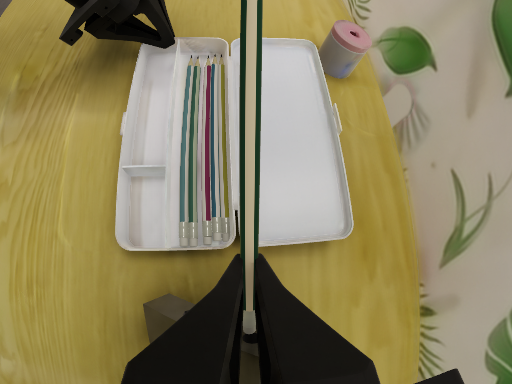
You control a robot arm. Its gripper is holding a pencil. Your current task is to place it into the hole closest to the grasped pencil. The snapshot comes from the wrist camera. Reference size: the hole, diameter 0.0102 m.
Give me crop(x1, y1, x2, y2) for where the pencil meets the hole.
crop(200, 270, 300, 370)
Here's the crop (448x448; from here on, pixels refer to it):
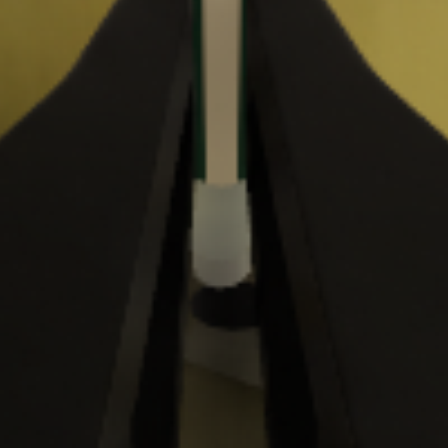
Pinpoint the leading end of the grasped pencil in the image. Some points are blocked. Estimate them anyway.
[221, 269]
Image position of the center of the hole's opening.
[234, 304]
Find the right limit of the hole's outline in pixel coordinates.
[279, 304]
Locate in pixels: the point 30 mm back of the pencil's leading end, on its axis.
[221, 81]
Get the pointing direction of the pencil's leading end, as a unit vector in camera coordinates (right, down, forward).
[-0.01, 0.94, 0.34]
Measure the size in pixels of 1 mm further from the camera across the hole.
4.8
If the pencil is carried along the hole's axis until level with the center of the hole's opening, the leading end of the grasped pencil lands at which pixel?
[221, 291]
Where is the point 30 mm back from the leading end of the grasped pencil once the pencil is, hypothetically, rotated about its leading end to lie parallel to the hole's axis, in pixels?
[220, 39]
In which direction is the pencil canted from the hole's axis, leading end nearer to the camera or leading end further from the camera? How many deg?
Further, 16 deg
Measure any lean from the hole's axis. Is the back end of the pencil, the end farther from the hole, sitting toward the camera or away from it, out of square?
Toward the camera
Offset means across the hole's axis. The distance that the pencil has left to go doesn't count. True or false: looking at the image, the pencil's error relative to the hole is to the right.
False
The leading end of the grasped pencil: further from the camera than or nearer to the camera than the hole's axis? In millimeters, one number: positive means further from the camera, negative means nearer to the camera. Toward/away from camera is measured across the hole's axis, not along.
2.7
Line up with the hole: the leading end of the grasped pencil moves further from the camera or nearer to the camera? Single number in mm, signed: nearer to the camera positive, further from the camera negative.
2.7
